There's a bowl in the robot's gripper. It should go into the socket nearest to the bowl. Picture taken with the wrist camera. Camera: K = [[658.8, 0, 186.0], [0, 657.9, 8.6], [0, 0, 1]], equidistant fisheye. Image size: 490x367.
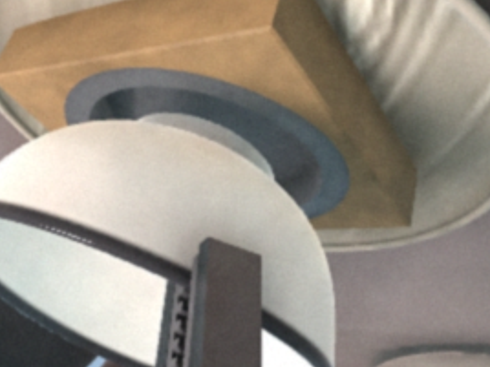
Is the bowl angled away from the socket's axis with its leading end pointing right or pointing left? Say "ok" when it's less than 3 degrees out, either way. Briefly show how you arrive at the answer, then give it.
Leading end at [201, 160]
50 mm back along its center line: [137, 300]
If it were straight, that would be at [151, 308]
The difference has a component of 15.7 px left
At about 3.59 px/mm, that's 15.7 / 3.59 = 4.4 mm
Its rear end leans asin(4.4 / 50) = 5° that way, so its leading end points right
Answer: right
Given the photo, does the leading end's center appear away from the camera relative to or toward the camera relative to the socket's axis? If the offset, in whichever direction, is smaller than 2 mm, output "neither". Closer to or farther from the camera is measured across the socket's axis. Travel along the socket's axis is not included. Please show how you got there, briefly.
Leading end at [201, 160], socket at [202, 158]
Gap along the axis ≈ 5.9 mm
Pushed straight in, it lands at [206, 144]
Its miss has a component of 14.9 px toward the camera
Scale that way ≈ 1.39 px/mm
Offset = 14.9 / 1.39 = 10.7 mm
Answer: toward
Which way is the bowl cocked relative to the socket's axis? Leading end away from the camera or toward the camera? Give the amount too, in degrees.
away, 3 degrees
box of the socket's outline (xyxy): [88, 86, 321, 214]
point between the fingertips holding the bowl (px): [213, 266]
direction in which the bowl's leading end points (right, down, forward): [0.37, -0.67, 0.65]
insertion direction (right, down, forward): [0.29, -0.73, 0.62]
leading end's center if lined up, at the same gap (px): [197, 174]
